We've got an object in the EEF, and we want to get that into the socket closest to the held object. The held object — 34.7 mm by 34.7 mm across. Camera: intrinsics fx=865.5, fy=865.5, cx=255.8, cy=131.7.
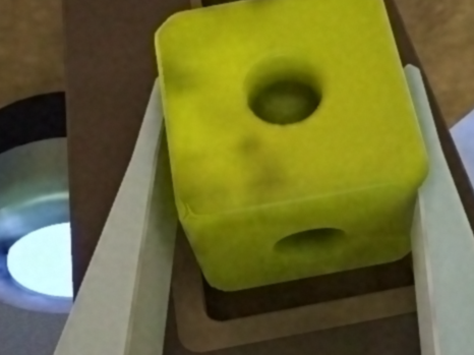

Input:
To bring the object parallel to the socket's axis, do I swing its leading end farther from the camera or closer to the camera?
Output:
Closer
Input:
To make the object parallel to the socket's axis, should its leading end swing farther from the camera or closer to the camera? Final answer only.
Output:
Closer
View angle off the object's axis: 24 degrees
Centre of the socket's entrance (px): (296, 210)
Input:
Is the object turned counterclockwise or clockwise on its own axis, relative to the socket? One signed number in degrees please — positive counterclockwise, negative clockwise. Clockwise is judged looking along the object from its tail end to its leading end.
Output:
-1
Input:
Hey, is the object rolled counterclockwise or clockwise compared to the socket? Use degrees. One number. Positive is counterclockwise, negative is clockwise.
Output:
-1
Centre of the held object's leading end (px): (294, 186)
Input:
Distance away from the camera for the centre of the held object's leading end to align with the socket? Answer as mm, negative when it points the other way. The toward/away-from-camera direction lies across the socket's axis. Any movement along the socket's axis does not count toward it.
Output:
-0.3
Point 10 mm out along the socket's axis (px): (294, 177)
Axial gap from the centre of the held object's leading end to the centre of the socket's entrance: 6.9 mm
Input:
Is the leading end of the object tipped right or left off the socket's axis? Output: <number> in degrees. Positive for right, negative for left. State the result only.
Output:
1
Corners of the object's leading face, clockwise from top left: (187, 120), (368, 87), (413, 260), (212, 297)
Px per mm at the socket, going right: 5.5
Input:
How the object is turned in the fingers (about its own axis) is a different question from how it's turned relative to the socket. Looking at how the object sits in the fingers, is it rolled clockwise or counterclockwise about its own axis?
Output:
Counterclockwise
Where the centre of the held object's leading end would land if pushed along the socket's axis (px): (296, 209)
